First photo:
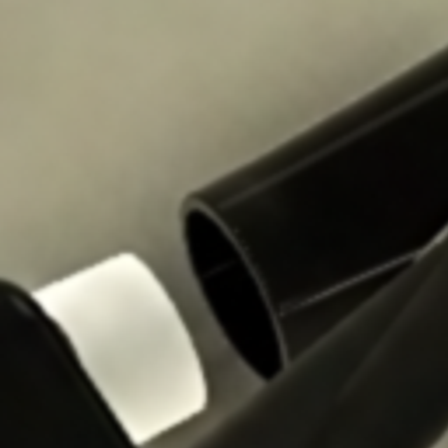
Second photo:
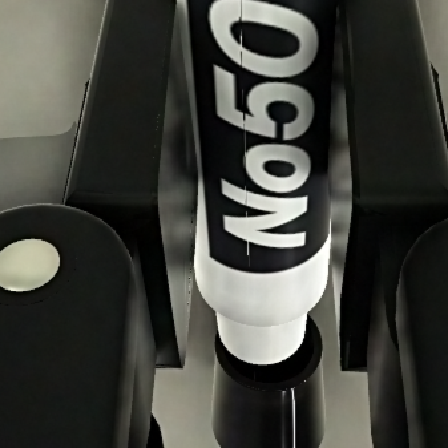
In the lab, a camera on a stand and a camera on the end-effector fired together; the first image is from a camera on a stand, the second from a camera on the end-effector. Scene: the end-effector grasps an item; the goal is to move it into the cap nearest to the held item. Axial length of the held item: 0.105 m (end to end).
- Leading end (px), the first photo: [161, 332]
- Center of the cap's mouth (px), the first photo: [234, 295]
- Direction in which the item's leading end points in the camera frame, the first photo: [0.87, -0.43, 0.25]
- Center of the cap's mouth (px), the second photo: [268, 341]
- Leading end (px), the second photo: [261, 326]
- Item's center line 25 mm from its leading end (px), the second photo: [260, 206]
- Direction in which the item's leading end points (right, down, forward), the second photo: [0.08, 0.73, 0.68]
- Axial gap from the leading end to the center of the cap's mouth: 6.3 mm
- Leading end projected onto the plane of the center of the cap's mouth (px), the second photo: [261, 350]
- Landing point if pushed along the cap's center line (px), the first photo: [240, 293]

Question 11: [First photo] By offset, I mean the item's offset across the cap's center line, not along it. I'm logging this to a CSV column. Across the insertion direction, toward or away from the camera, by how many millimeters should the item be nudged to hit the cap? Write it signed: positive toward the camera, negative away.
-1.8

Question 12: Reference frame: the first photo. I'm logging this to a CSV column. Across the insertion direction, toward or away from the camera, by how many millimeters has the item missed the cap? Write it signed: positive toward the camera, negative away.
1.8
